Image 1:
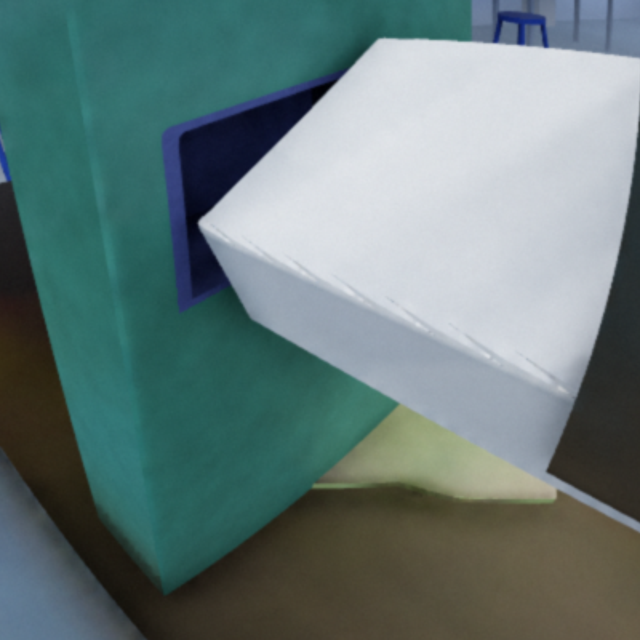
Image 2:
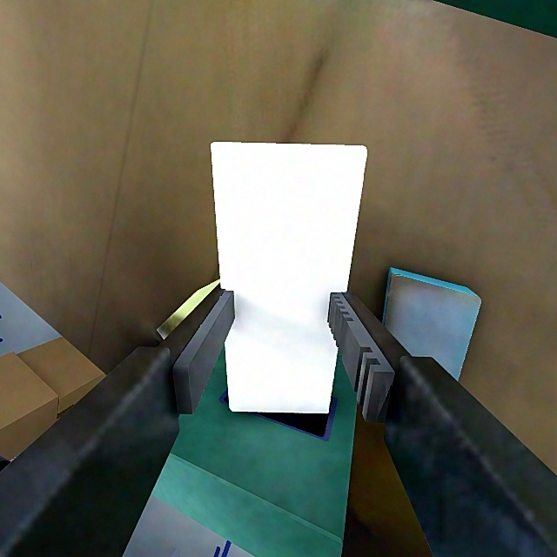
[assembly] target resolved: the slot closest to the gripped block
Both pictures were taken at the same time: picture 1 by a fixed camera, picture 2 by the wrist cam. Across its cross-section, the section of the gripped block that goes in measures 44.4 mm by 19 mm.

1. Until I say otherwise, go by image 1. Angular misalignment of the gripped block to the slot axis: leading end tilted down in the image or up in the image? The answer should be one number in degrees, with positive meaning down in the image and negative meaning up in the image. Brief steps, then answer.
Leading end at x=320, y=166
30 mm back along its center line: x=511, y=214
If it were straight, that would be at x=510, y=231
The difference has a component of 16.0 px up in the image
At about 8.77 px/mm, that's 16.0 / 8.77 = 1.8 mm
Its tail end leans asin(1.8 / 30) = 3° that way, so its leading end points down in the image
So: 3
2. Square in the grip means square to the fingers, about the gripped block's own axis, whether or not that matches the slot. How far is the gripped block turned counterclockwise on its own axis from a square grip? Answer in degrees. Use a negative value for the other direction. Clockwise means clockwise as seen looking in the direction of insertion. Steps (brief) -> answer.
Across its leading end, its midline runs from x=222, y=272 to x=391, y=83
Square in the fingers, that would run from x=220, y=269 to x=392, y=86
So it's rolled about 1° counterclockwise
So: 1
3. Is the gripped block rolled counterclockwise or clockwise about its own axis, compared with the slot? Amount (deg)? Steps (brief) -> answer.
Across its leading end, its midline runs from x=222, y=272 to x=391, y=83
Matched to the slot, that would run from x=205, y=219 to x=398, y=129
So it's rolled about 22° counterclockwise
So: counterclockwise, 22°
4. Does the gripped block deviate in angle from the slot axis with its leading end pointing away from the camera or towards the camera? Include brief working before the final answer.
If it were straight, the gripped block would be seen about 56° from end-on
It's seen about 52° from end-on
Its tail end leans 56 - 52 = 4° towards the camera, so its leading end points away from the camera
So: away
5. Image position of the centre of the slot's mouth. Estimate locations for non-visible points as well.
x=310, y=164
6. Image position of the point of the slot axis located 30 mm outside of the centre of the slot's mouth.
x=495, y=227
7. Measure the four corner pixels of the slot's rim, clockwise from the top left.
x=177, y=134, x=394, y=60, x=390, y=184, x=192, y=299
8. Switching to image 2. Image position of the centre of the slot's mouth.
x=278, y=399
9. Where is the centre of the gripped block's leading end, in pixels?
x=279, y=396
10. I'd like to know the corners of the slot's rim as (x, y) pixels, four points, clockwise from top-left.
x=246, y=372, x=332, y=398, x=323, y=437, x=221, y=401
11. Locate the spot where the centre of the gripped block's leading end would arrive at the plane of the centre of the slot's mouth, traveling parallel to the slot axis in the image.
x=278, y=400
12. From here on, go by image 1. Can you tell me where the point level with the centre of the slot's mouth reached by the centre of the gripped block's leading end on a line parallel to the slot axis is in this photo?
x=308, y=163
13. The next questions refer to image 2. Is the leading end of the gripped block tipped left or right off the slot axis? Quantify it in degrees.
0°
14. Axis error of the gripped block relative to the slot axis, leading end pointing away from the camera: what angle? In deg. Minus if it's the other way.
5
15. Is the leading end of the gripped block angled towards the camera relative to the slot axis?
no
